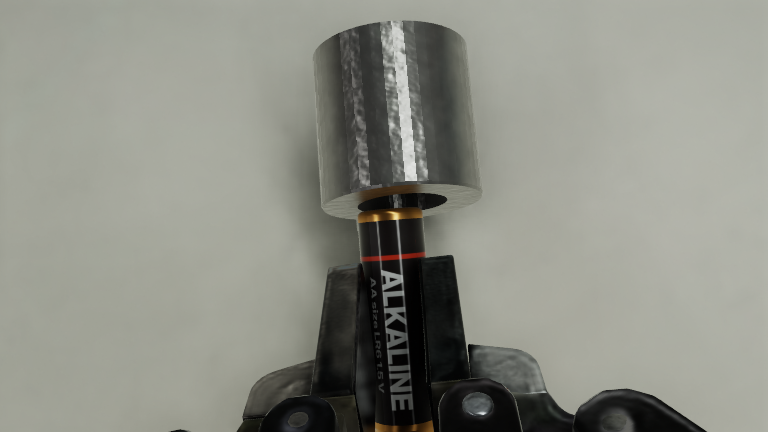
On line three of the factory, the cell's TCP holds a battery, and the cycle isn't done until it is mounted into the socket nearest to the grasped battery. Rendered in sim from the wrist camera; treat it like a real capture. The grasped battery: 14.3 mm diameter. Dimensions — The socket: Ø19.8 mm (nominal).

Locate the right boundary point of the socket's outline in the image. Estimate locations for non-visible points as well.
[447, 200]

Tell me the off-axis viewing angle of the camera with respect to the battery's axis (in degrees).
87.9

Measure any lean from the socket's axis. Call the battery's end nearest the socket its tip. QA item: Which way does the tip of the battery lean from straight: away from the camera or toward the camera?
The tip leans 9.6° toward the camera.

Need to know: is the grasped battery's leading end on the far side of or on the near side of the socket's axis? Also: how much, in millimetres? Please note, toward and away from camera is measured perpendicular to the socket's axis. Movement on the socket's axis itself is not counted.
1.7 mm to the near side

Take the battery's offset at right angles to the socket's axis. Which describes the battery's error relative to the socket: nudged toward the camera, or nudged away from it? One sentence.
It's nudged toward the camera.

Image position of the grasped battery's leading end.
[389, 209]

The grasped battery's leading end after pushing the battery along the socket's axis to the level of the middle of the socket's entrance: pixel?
[389, 203]

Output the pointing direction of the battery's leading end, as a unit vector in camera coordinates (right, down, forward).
[-0.08, -1.00, 0.03]
